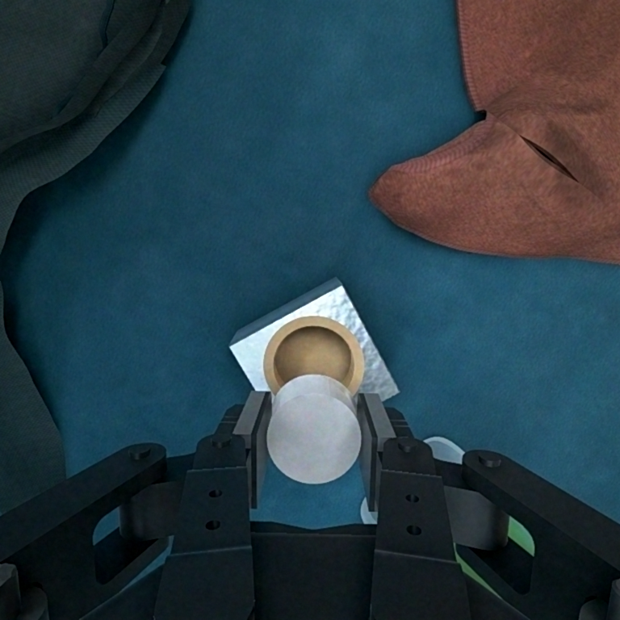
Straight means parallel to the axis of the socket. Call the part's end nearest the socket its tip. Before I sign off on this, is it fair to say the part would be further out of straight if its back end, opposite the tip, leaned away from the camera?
No
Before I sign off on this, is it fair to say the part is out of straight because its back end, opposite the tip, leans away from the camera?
No
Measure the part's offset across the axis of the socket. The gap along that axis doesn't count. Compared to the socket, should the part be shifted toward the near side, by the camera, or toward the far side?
Toward the near side, 12.3 mm.
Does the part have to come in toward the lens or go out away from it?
in
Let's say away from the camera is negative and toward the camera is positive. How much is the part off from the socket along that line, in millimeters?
-12.3 mm
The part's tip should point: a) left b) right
a
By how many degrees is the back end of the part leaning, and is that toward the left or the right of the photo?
3°, toward the left.
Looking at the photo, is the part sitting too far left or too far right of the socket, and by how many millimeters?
Too far left, 1.9 mm
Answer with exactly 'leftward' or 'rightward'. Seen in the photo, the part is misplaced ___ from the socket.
leftward
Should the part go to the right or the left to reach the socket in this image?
The right
